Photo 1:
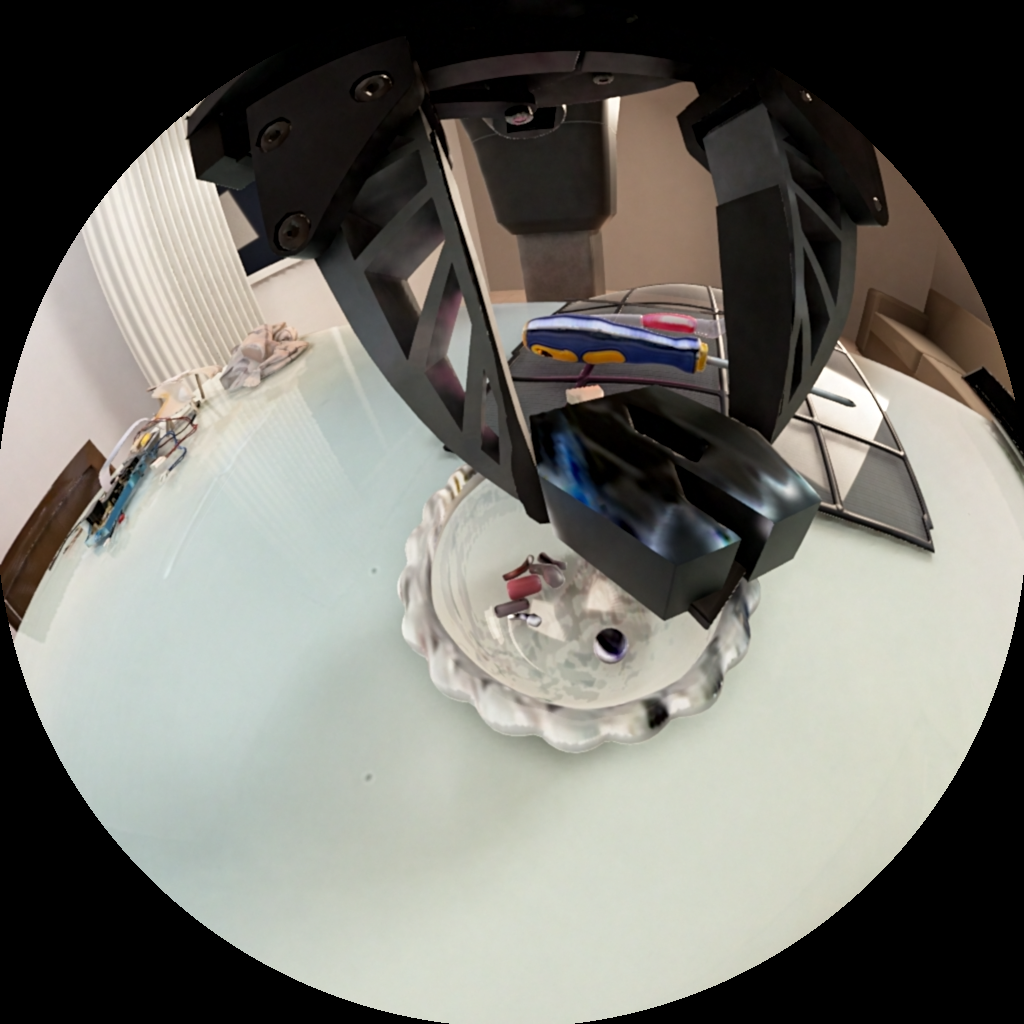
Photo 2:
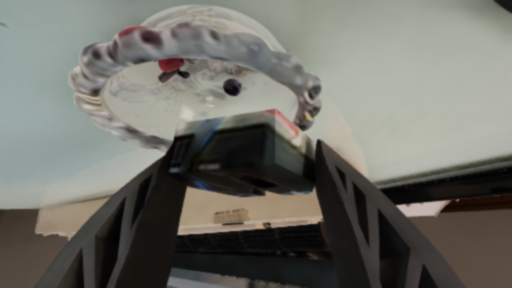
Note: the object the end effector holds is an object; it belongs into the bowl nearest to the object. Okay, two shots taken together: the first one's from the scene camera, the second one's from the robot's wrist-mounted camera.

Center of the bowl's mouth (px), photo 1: (580, 540)
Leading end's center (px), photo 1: (659, 512)
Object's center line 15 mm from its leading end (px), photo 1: (667, 457)
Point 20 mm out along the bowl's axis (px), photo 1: (579, 477)
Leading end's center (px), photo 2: (253, 144)
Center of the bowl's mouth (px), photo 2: (210, 125)
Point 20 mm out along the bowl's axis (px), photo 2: (208, 174)
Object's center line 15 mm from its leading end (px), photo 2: (253, 181)
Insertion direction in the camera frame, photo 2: [-0.04, -0.94, 0.34]
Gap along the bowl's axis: 8.5 mm
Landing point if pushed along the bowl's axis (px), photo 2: (252, 125)
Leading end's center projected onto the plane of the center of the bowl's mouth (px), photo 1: (653, 536)
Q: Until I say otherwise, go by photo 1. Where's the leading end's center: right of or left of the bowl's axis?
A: Right
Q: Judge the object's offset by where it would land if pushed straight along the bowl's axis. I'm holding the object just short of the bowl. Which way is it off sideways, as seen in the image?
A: Right.
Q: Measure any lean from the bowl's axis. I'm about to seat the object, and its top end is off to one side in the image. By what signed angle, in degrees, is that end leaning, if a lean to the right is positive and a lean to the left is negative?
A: -2.7°
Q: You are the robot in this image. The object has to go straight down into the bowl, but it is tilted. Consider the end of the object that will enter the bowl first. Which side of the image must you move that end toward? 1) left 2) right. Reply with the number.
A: 1
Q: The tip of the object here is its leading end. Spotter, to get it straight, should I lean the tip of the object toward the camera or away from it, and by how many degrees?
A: Away from the camera, 2.4°
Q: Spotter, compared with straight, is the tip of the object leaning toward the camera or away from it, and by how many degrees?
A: Toward the camera, 2.4°
